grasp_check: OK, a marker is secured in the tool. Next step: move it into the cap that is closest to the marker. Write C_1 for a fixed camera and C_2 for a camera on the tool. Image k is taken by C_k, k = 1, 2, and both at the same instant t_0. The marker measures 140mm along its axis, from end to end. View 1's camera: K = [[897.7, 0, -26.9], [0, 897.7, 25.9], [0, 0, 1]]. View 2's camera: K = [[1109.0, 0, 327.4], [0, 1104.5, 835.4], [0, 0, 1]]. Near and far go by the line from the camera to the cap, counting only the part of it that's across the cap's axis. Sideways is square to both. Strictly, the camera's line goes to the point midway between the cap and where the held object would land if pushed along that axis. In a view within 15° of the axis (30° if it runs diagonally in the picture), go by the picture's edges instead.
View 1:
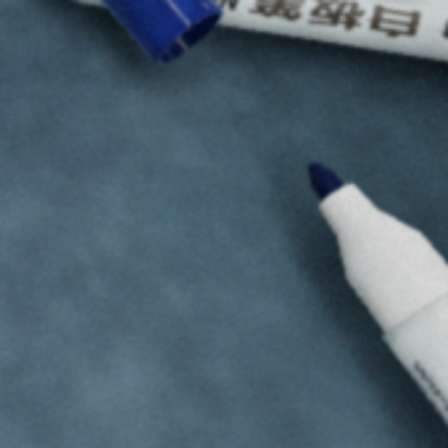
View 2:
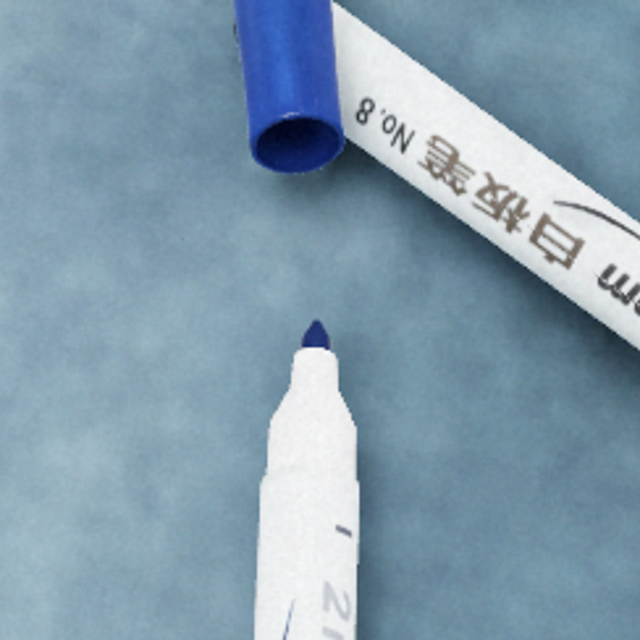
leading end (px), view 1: (311, 164)
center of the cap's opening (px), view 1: (190, 38)
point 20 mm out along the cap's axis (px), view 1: (266, 128)
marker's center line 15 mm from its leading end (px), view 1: (374, 244)
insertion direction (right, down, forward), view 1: [-0.56, -0.75, 0.36]
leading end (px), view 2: (316, 322)
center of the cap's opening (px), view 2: (297, 145)
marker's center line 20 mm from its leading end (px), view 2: (311, 447)
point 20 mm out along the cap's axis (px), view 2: (311, 274)
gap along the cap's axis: 29.0 mm
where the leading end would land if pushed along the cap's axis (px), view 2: (297, 132)
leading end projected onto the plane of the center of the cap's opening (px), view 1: (195, 29)
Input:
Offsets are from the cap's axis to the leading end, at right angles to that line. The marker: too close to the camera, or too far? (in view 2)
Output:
Too close
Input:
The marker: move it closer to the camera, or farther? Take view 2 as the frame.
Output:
Farther
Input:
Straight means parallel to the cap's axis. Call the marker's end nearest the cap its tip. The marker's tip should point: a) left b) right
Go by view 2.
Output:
a
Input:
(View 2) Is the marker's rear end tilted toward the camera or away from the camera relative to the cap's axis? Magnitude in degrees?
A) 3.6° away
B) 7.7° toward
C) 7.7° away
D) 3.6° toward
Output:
B
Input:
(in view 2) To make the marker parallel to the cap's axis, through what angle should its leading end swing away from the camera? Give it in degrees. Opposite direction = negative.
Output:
-7.7
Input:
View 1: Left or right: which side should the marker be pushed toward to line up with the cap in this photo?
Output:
left
